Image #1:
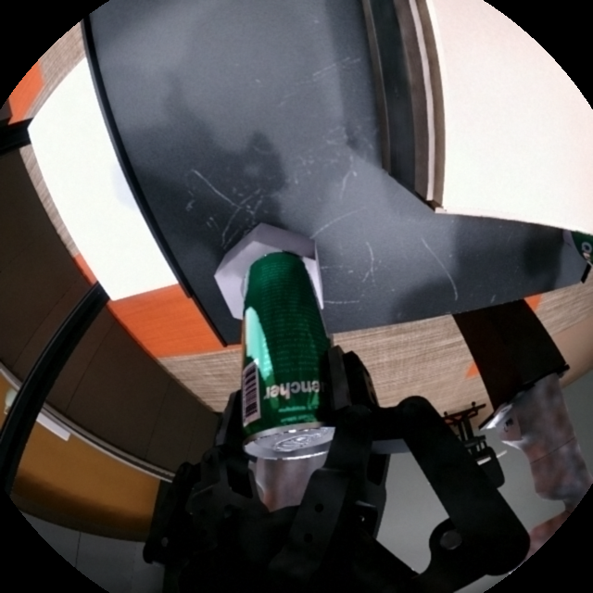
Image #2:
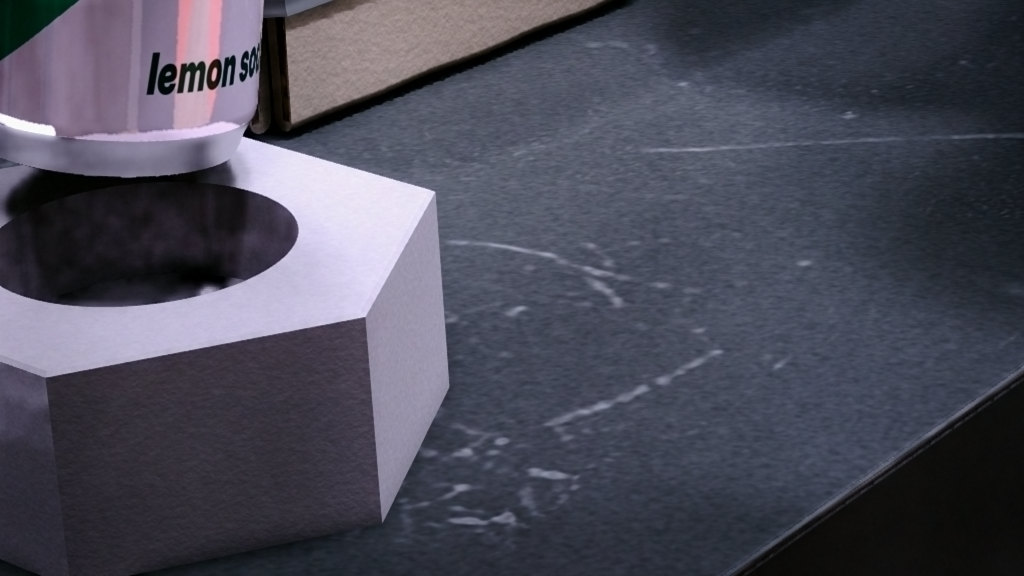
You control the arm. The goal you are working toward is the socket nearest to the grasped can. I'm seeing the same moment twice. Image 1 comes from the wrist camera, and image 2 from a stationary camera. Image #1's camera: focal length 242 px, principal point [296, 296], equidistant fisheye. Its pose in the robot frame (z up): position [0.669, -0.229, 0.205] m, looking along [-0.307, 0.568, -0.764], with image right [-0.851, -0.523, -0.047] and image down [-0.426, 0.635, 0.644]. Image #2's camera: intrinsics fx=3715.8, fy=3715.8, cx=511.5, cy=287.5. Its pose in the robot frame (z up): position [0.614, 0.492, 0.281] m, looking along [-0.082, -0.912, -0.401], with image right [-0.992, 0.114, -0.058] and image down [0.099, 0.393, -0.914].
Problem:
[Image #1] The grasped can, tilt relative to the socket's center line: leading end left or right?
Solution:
left

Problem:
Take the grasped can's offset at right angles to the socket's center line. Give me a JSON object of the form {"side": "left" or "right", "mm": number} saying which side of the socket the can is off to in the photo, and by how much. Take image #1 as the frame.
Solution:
{"side": "right", "mm": 4}

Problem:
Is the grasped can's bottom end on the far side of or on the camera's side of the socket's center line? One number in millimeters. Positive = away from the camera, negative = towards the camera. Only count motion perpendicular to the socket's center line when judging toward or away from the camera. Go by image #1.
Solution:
-26

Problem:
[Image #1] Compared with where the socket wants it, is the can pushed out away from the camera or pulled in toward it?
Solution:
Pulled in

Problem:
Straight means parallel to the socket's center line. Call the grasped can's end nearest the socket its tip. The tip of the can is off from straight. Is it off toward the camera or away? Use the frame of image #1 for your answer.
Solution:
away

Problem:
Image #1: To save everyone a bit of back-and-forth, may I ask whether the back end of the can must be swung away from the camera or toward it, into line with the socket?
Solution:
Away

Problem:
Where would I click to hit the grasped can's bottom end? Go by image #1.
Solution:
[277, 276]

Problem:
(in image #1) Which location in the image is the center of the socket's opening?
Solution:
[269, 292]

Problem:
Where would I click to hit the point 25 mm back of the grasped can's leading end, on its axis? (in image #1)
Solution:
[279, 296]

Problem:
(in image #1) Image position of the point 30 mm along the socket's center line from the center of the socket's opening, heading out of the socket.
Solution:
[264, 315]

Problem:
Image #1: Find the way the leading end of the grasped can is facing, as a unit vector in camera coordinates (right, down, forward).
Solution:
[-0.13, -0.64, 0.76]

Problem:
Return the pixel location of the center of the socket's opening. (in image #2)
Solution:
[140, 242]

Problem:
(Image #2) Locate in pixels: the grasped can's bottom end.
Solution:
[105, 142]

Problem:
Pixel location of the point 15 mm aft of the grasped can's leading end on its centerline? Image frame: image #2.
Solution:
[109, 59]

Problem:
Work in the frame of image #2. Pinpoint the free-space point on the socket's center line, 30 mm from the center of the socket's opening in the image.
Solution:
[122, 77]

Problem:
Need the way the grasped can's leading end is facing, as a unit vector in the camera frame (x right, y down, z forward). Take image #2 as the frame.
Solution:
[-0.08, 0.95, 0.29]

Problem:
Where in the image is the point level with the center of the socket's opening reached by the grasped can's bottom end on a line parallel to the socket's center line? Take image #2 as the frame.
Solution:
[110, 189]

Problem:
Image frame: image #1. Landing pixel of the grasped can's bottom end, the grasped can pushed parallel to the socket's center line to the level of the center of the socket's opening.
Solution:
[278, 270]
